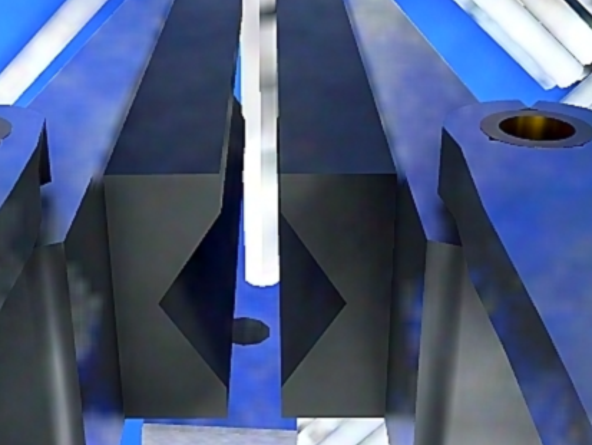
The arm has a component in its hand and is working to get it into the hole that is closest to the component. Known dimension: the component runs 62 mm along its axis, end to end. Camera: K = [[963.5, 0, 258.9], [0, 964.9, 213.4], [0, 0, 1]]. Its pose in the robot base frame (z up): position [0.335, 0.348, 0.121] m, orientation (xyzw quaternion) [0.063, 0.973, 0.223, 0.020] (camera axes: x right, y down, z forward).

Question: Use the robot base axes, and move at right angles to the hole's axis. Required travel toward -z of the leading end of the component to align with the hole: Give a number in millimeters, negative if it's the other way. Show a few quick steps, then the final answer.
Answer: Move to the right ≈ -2.3 mm, along [-0.98, 0.18, 0.01]
Move away from the viewer ≈ -2.4 mm, along [-0.01, 0.00, -1.00]
z: -2.3 × 0.01 + -2.4 × -1.0 = 2.4 mm
=> -2.4
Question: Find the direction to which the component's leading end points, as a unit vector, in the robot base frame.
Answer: [0.11, 0.99, 0.01]
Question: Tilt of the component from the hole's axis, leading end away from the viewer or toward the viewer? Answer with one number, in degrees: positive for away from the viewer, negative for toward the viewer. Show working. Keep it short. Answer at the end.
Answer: Leading end at x=263, y=277
30 mm back along its center line: x=259, y=65
If it were straight, that would be at x=274, y=66
The difference has a component of 0.8 px away from the viewer
At about 2.41 px/mm, that's 0.8 / 2.41 = 0.3 mm
Its back end leans asin(0.3 / 30) = 1° that way, so its leading end points toward the viewer
=> -1
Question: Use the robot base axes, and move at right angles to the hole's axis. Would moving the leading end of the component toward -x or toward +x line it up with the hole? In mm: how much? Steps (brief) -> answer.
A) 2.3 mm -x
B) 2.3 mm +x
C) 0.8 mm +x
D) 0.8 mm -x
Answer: Move to the right ≈ -2.3 mm, along [-0.98, 0.18, 0.01]
Move away from the viewer ≈ -2.4 mm, along [-0.01, 0.00, -1.00]
x: -2.3 × -0.98 + -2.4 × -0.01 = 2.3 mm
=> B
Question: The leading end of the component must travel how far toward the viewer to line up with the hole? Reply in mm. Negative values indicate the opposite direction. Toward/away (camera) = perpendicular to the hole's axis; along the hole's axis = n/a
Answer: 2.4
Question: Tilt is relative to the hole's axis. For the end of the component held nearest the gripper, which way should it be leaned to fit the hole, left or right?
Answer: right
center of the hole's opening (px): x=244, y=330
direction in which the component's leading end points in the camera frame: [0.02, 0.90, 0.43]
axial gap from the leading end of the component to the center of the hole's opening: 7.3 mm
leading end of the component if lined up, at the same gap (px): x=246, y=285
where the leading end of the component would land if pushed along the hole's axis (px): x=260, y=322
